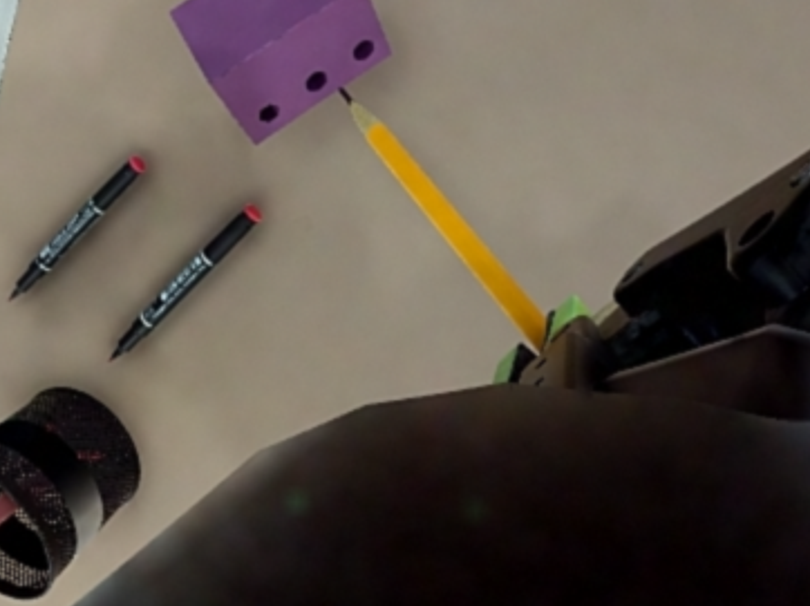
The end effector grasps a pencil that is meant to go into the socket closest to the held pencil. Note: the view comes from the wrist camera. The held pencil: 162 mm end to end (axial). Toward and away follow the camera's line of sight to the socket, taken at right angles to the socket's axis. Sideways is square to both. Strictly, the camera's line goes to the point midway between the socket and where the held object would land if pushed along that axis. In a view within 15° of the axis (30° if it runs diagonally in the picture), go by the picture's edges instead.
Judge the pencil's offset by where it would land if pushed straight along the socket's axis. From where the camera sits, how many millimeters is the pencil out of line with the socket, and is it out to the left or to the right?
5 mm, to the right

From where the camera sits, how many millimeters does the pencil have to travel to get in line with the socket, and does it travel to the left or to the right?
5 mm, to the left

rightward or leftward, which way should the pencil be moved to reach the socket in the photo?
leftward
